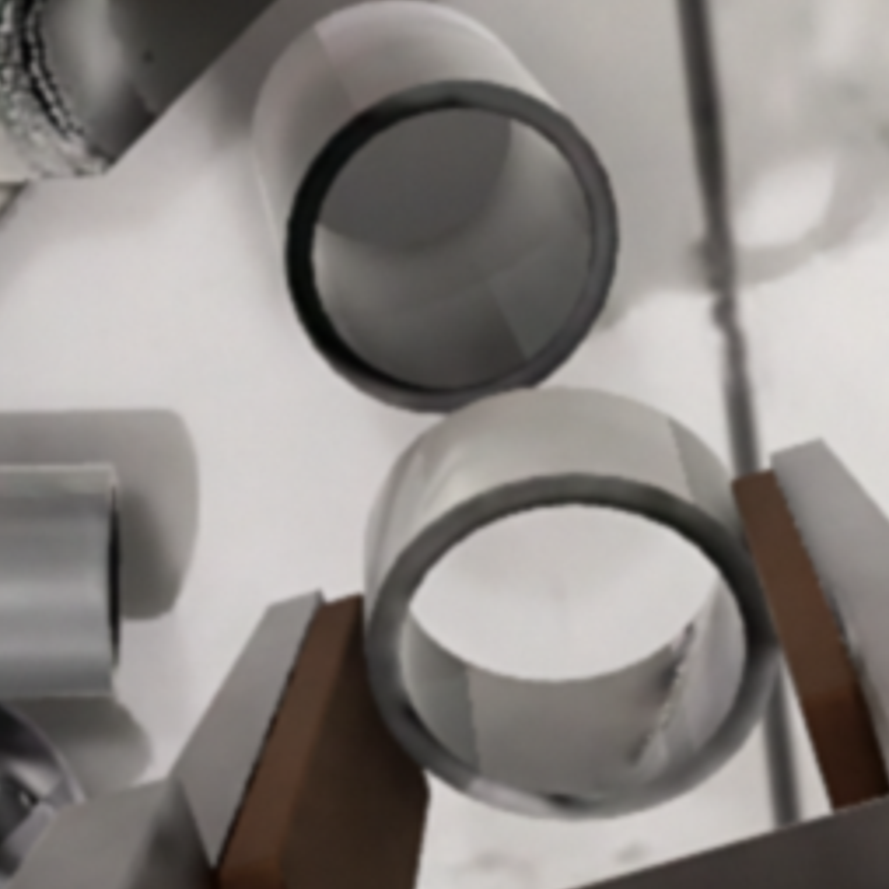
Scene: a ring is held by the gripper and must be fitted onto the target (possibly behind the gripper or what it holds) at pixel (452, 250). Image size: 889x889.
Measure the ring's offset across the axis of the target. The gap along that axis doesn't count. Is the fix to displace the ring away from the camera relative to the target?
No
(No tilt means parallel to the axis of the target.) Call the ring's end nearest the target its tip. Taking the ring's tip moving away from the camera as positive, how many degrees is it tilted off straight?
-3°
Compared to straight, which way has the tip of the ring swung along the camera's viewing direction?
Toward the camera
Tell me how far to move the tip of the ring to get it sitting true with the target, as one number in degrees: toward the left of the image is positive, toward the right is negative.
4°
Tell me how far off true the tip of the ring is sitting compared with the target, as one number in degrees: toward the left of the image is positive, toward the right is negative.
-4°
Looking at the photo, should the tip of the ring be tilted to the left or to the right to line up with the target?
To the left.
